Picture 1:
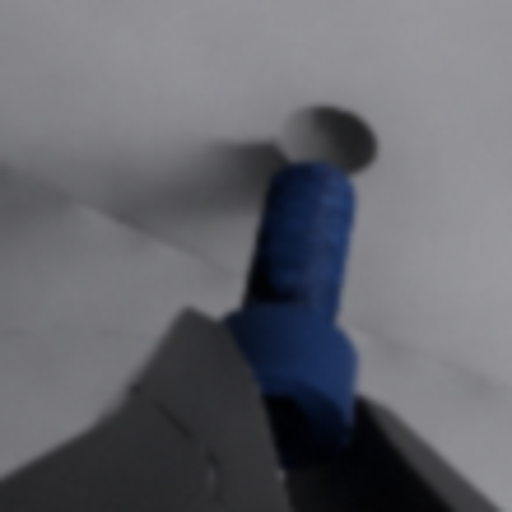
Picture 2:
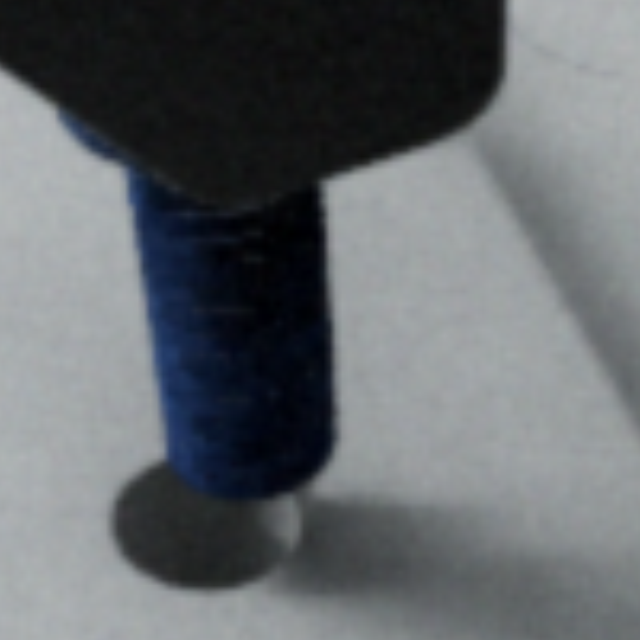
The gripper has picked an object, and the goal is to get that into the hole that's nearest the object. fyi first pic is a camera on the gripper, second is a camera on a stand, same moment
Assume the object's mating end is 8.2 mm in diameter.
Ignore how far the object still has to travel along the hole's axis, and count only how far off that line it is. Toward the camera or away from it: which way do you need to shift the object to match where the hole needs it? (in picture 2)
Toward
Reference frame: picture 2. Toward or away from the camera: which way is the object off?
Away from the camera
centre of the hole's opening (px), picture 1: (327, 142)
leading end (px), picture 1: (312, 193)
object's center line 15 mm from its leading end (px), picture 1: (290, 309)
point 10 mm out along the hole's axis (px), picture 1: (308, 220)
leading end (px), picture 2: (251, 443)
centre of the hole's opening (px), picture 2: (204, 519)
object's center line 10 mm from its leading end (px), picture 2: (236, 283)
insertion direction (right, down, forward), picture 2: [0.11, 0.76, 0.64]
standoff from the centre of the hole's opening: 0.0044 m
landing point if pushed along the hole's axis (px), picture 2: (250, 505)
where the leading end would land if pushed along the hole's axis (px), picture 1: (320, 160)
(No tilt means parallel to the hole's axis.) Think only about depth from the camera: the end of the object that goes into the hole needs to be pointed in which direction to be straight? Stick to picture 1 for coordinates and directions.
Toward the camera
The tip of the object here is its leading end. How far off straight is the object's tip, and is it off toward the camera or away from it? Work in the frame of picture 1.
4°, away from the camera
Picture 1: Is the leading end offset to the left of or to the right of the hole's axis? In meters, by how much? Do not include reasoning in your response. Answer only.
0.0002 m left
